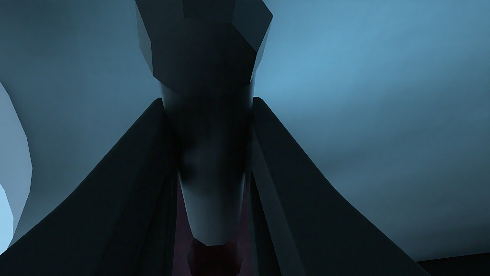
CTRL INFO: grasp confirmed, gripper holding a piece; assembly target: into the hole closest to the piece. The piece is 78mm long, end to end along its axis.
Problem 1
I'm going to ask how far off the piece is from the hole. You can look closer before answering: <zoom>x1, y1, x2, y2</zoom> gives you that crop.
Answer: <zoom>110, 56, 330, 276</zoom>
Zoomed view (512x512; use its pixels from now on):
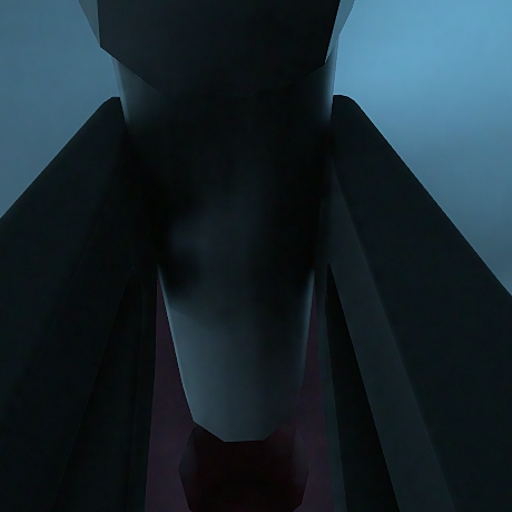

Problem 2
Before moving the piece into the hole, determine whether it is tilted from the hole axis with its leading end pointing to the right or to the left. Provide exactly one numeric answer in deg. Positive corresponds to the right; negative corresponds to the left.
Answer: 0.7

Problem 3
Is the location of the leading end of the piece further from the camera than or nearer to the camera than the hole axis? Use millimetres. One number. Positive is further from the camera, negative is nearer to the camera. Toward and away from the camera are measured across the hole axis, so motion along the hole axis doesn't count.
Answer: 3.3

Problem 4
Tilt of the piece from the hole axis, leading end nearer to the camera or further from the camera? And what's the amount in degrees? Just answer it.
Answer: 0.4 degrees further
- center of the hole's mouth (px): (245, 466)
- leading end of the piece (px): (243, 384)
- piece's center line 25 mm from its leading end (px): (240, 291)
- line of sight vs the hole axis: 17.4 degrees
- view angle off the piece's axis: 22.7 degrees
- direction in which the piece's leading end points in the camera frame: [-0.06, 0.60, 0.80]

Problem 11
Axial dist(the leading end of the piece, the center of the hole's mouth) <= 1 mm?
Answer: no
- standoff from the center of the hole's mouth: 23.8 mm
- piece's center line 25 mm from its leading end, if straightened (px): (243, 290)
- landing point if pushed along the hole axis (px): (243, 445)
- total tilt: 0.8 degrees
